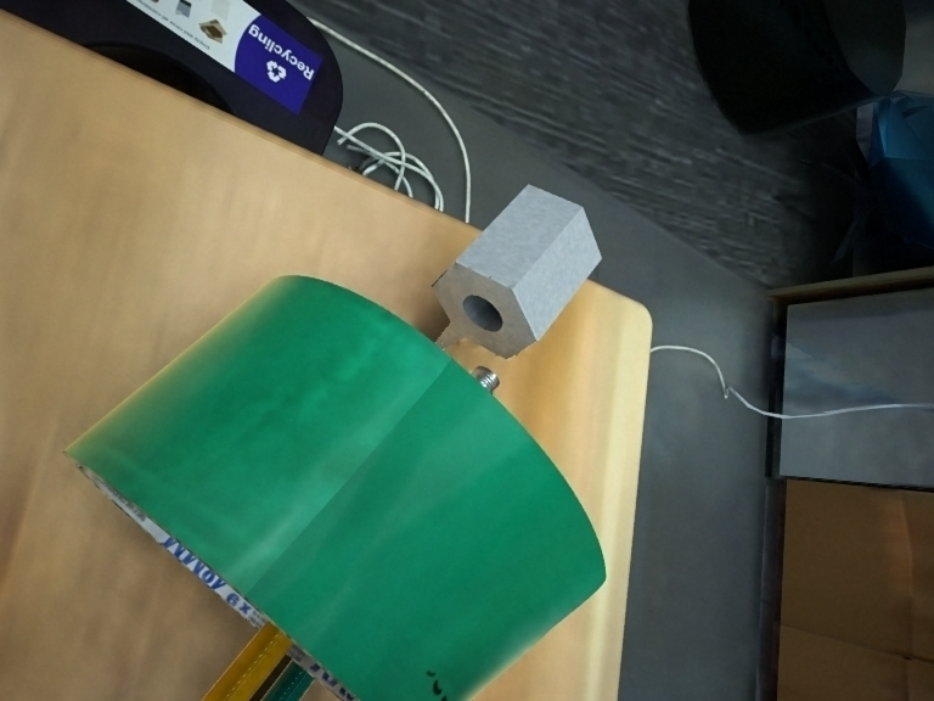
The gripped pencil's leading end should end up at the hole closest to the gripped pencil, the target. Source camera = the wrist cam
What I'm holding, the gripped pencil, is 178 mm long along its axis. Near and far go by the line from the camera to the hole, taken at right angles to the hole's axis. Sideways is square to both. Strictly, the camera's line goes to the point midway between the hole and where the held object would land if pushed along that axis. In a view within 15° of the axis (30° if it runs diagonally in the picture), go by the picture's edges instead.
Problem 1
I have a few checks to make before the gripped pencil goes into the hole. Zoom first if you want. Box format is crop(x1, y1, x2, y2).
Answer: crop(380, 270, 600, 490)
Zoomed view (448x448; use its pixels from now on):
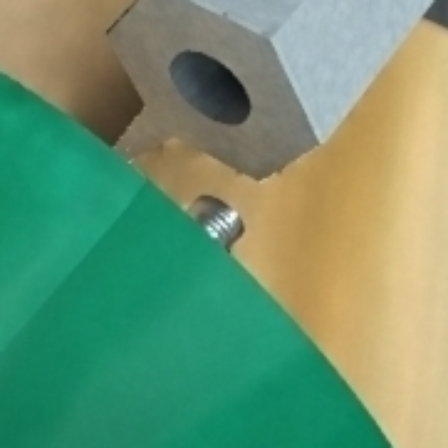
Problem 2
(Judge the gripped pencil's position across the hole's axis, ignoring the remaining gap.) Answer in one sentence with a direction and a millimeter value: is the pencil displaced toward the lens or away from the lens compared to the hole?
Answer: It is displaced 10.7 mm away from the lens.
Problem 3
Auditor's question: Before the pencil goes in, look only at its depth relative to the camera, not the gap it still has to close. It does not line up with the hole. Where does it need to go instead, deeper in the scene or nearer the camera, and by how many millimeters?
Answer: Nearer the camera, 10.7 mm
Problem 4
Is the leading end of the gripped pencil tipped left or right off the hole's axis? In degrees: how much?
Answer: 0 deg
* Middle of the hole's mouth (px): (209, 88)
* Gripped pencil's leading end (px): (219, 216)
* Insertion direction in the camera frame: [0.56, -0.67, 0.49]
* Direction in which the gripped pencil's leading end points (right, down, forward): [0.56, -0.65, 0.51]
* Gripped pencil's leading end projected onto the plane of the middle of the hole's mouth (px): (250, 177)
